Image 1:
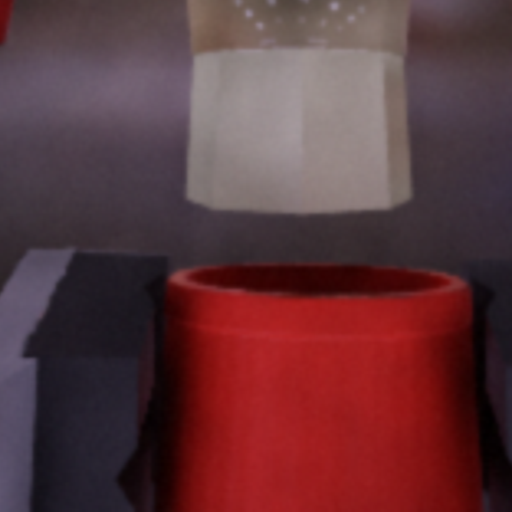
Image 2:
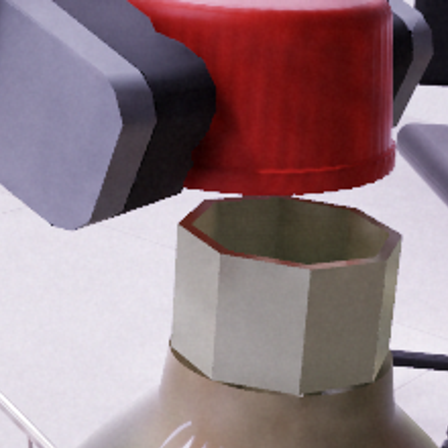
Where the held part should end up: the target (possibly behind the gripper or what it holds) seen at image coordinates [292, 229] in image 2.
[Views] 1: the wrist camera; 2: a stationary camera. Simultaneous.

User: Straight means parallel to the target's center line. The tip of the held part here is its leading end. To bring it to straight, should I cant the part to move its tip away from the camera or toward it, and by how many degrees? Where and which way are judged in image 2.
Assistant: Tip away from the camera, 2°

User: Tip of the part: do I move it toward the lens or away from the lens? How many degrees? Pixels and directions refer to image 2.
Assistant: Away from the lens, 2°

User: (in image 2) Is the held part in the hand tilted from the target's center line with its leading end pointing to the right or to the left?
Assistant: Right

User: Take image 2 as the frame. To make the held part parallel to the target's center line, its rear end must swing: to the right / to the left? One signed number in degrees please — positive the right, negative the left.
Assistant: 4

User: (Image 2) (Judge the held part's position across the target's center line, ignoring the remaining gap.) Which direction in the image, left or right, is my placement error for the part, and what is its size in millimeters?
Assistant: Left, 4.2 mm

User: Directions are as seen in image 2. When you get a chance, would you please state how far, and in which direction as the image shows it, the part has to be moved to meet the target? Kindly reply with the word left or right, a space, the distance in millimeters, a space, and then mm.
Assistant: right 4.2 mm

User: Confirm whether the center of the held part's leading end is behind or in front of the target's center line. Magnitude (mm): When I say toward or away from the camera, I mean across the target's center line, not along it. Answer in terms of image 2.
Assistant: Behind, 5.3 mm
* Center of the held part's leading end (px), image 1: [317, 277]
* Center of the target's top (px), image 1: [297, 199]
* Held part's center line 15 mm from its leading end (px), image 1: [318, 482]
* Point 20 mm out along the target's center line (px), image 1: [298, 433]
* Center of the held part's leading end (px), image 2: [259, 160]
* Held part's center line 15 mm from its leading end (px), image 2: [259, 26]
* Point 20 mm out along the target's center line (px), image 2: [306, 53]
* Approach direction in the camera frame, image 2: [-0.15, 0.90, 0.41]
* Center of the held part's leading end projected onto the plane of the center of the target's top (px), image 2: [256, 210]
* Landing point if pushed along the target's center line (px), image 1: [316, 206]
